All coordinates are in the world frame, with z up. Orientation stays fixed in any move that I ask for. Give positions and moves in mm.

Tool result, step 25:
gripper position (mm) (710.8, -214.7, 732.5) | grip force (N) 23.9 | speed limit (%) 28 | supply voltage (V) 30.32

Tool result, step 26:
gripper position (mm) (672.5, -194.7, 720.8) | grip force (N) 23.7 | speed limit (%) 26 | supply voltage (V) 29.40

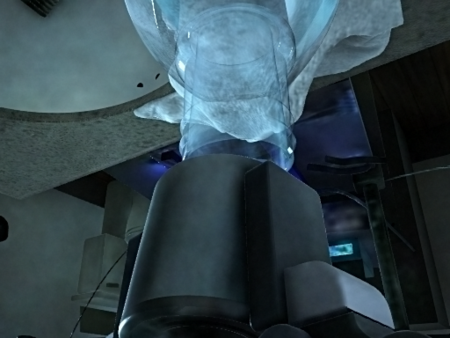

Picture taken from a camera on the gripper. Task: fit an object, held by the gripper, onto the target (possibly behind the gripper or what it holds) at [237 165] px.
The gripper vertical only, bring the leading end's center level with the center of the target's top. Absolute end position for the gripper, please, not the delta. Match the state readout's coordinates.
(672.5, -194.7, 706.7)
